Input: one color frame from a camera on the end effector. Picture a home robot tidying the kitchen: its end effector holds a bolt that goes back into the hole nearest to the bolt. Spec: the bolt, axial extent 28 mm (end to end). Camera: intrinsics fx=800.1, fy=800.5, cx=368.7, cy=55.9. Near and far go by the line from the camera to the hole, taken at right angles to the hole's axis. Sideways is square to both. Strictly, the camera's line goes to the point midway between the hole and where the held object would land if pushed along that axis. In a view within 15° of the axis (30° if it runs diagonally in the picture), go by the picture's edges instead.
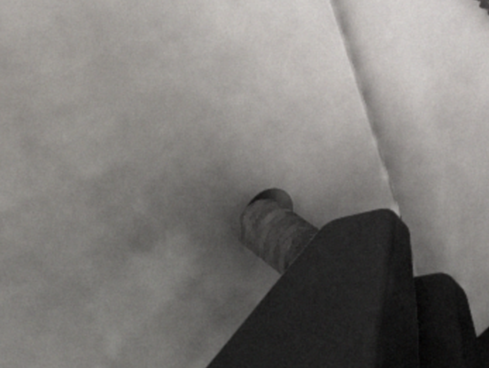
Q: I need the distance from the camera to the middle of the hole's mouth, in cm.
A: 13.0 cm
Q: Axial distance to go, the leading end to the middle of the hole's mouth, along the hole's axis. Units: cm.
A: 0.33 cm
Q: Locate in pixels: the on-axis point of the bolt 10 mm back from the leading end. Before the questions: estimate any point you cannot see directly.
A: (296, 249)
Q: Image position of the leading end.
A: (259, 222)
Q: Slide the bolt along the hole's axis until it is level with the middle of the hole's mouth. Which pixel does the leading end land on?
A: (249, 213)
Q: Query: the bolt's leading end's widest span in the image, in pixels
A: 55 px
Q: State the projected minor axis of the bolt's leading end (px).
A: 40 px
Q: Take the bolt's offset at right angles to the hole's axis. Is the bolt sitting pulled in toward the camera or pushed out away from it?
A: Pulled in toward the camera, 3.3 mm.
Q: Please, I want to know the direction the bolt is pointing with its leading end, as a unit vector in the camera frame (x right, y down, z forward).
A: [-0.63, -0.23, 0.74]
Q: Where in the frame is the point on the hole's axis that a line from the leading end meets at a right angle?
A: (279, 224)
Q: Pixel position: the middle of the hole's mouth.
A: (268, 215)
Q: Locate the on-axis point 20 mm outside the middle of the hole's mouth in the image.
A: (340, 274)
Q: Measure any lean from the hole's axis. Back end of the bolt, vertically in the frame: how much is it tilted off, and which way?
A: 3°, up
